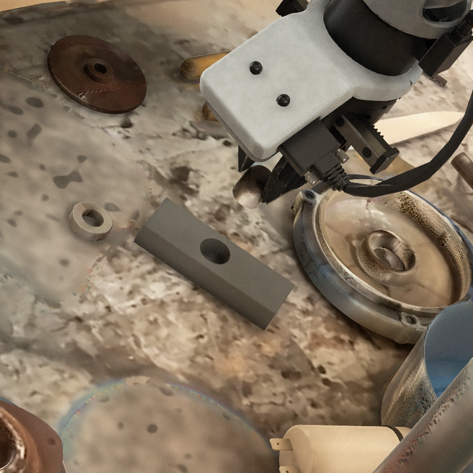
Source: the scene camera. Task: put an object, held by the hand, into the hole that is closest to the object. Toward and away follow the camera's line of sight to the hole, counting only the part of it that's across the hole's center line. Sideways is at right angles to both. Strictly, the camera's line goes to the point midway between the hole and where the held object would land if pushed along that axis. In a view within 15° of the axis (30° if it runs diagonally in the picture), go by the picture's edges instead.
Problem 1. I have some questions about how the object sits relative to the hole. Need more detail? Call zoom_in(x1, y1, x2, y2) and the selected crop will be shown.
zoom_in(150, 120, 320, 290)
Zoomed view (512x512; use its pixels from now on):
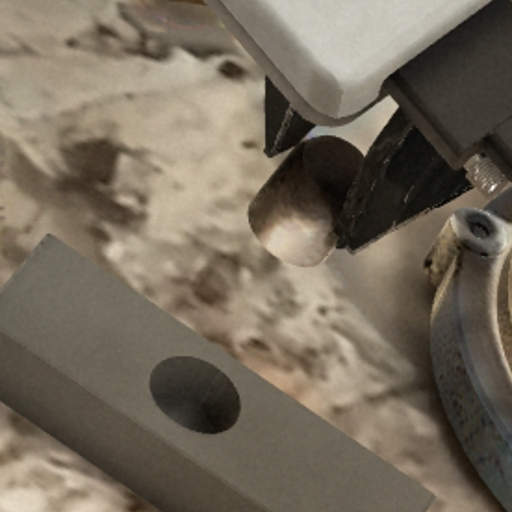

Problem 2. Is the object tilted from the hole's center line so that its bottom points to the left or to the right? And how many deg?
left, 6°

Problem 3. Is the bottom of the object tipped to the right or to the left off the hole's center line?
left

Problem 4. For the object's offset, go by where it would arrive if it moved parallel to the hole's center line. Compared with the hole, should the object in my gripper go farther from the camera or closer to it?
It should go closer to the camera.

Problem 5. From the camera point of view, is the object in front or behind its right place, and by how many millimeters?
Behind, 9.4 mm

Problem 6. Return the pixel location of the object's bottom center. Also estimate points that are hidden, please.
(289, 228)

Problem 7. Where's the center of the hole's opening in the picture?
(195, 394)

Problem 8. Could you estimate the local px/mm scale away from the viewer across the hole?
3.7

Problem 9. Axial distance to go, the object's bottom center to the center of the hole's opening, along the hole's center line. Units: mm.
34.9 mm

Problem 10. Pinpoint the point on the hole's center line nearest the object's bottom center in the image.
(278, 262)

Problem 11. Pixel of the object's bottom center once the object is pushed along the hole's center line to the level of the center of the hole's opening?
(207, 360)

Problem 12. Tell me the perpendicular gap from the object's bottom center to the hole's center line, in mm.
9.5 mm
